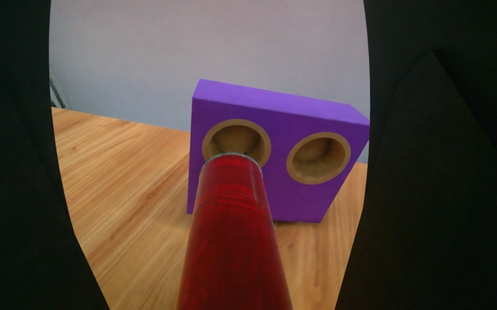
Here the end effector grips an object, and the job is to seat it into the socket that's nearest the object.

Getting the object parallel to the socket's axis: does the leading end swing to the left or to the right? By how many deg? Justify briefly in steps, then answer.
Leading end at (231, 178)
50 mm back along its center line: (232, 246)
If it were straight, that would be at (231, 251)
The difference has a component of 1.3 px to the right
At about 2.24 px/mm, that's 1.3 / 2.24 = 0.6 mm
Its tail end leans asin(0.6 / 50) = 1° that way, so its leading end points to the left
=> 1° right
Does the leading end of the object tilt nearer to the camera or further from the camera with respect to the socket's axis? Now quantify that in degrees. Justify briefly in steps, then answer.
Leading end at (231, 178)
50 mm back along its center line: (232, 246)
If it were straight, that would be at (231, 251)
The difference has a component of 4.9 px nearer to the camera
At about 1.27 px/mm, that's 4.9 / 1.27 = 3.9 mm
Its tail end leans asin(3.9 / 50) = 4° that way, so its leading end points further from the camera
=> 4° further
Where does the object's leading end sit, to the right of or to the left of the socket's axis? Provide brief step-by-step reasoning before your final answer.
Leading end at (231, 178), socket at (237, 150)
Gap along the axis ≈ 24.5 mm
Pushed straight in, it lands at (231, 157)
Its miss has a component of 6.1 px to the left
Scale that way ≈ 1.37 px/mm
Offset = 6.1 / 1.37 = 4.5 mm
=> left
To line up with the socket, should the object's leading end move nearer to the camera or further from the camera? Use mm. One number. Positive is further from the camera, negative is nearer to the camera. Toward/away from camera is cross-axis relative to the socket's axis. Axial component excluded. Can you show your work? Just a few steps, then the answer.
Leading end at (231, 178), socket at (237, 150)
Gap along the axis ≈ 24.5 mm
Pushed straight in, it lands at (231, 157)
Its miss has a component of 6.5 px further from the camera
Scale that way ≈ 1.12 px/mm
Offset = 6.5 / 1.12 = 5.8 mm
=> -5.8
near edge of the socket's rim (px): (236, 124)
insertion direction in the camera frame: [-0.07, -0.57, 0.82]
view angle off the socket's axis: 33°
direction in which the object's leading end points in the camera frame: [-0.08, -0.50, 0.86]
